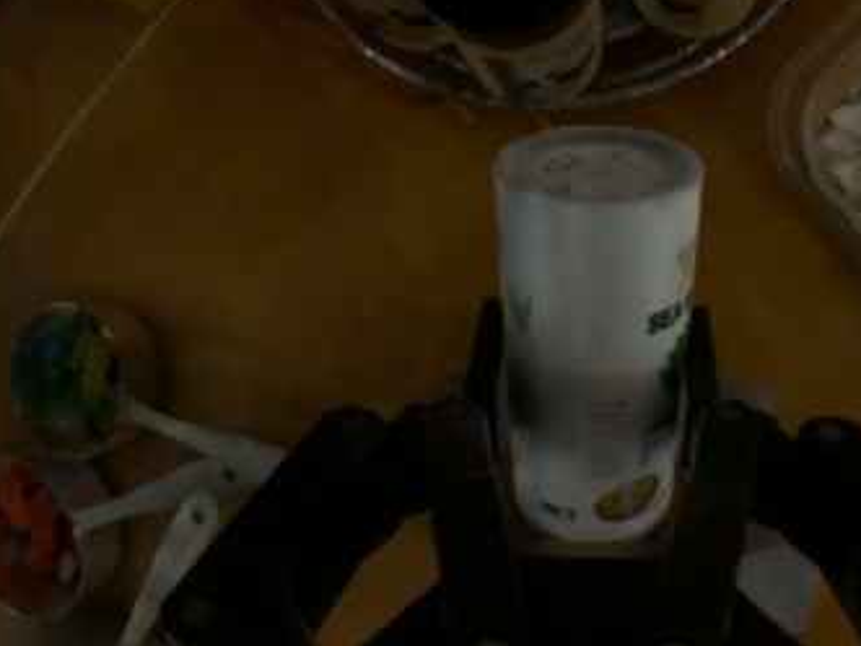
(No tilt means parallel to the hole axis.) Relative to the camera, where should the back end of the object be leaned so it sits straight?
Away from the camera
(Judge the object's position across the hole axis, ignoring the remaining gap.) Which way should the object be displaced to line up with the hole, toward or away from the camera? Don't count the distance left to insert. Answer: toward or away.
away
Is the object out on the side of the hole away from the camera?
No
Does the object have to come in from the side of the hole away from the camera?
No
